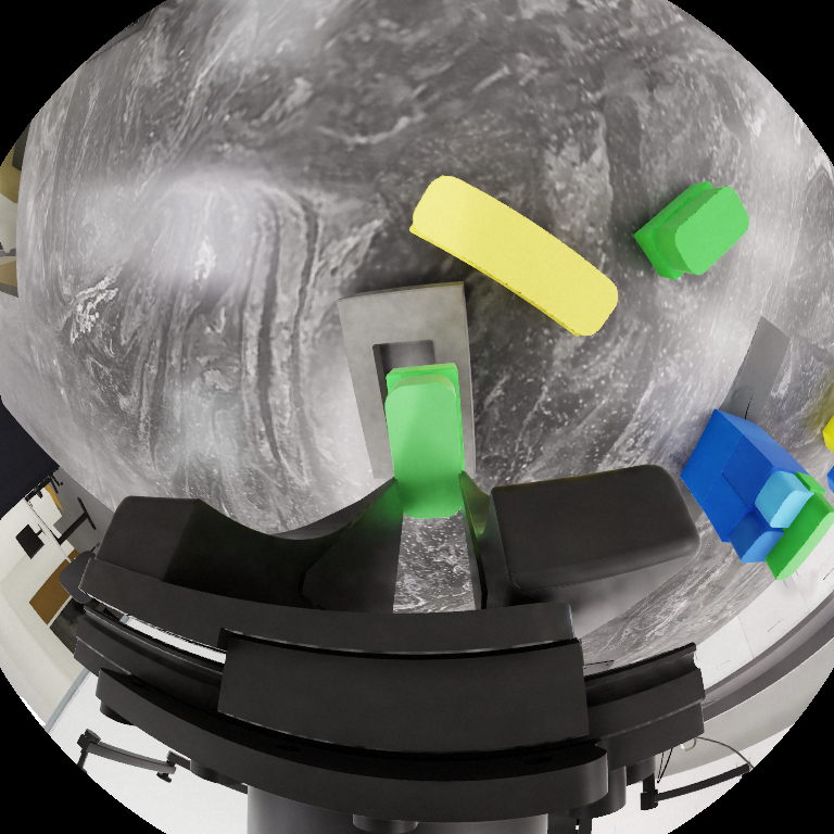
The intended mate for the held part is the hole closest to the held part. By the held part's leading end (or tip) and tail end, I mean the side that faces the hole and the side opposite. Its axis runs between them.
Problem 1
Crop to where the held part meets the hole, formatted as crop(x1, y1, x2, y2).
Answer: crop(320, 310, 540, 530)
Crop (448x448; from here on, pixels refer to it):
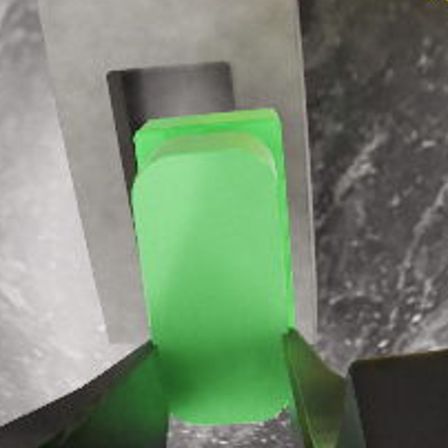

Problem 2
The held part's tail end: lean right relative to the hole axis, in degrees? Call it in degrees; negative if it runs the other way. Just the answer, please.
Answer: +1

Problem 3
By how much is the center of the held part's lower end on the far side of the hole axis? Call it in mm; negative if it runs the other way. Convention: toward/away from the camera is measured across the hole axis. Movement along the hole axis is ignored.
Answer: +0.1

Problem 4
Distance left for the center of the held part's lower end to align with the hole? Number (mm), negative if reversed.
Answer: +15.4

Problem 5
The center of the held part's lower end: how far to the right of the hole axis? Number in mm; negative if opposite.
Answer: +15.4

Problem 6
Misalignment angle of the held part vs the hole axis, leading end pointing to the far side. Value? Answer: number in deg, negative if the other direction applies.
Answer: +12

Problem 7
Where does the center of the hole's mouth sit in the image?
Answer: x=182, y=178

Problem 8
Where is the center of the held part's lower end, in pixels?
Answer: x=223, y=238

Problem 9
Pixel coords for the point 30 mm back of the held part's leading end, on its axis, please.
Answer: x=217, y=283

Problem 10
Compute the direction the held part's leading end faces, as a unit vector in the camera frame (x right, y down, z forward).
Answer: [0.07, -0.28, 0.96]

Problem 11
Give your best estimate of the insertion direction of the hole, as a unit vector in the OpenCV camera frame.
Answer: [0.16, -0.46, 0.87]

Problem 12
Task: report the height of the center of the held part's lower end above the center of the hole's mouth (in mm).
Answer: 23.9 mm

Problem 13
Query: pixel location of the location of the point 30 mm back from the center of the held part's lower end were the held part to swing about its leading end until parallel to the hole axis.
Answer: x=205, y=307

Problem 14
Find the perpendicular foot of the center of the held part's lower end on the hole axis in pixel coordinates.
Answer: x=165, y=218

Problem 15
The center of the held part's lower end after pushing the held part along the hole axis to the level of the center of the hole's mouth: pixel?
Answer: x=234, y=197

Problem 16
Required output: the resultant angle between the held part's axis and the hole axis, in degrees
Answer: 13 degrees
